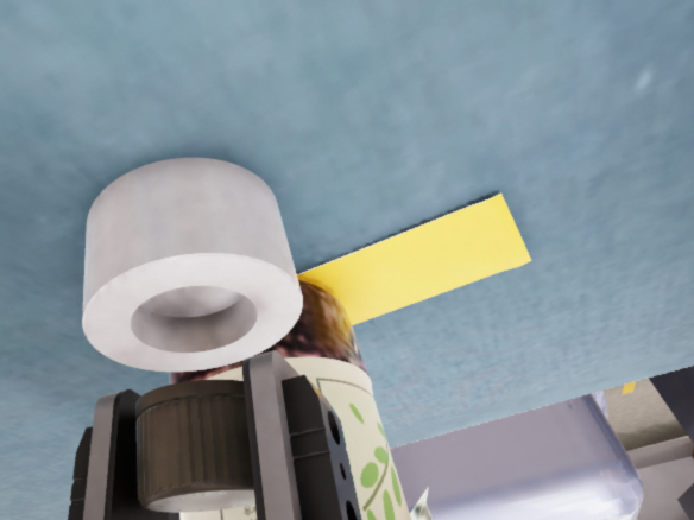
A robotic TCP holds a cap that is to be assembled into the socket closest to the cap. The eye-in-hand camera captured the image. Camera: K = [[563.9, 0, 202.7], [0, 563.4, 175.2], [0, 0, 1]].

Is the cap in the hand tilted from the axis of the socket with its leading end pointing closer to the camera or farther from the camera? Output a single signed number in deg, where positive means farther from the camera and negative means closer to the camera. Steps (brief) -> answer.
If it were straight, the cap would be seen about 67° from end-on
It's seen about 74° from end-on
Its rear end leans 74 - 67 = 7° farther from the camera, so its leading end points closer to the camera
=> -7

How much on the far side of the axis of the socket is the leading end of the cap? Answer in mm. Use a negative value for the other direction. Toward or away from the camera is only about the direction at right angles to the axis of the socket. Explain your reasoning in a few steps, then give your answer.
Leading end at (203, 401), socket at (194, 321)
Gap along the axis ≈ 20.4 mm
Pushed straight in, it lands at (194, 321)
Its miss has a component of 0.8 px closer to the camera
Scale that way ≈ 2.05 px/mm
Offset = 0.8 / 2.05 = 0.4 mm
=> -0.4

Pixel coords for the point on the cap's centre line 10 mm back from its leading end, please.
(206, 449)

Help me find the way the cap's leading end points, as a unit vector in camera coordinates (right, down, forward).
[-0.08, -0.79, 0.61]

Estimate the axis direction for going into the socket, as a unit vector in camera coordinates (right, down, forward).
[-0.11, -0.71, 0.70]
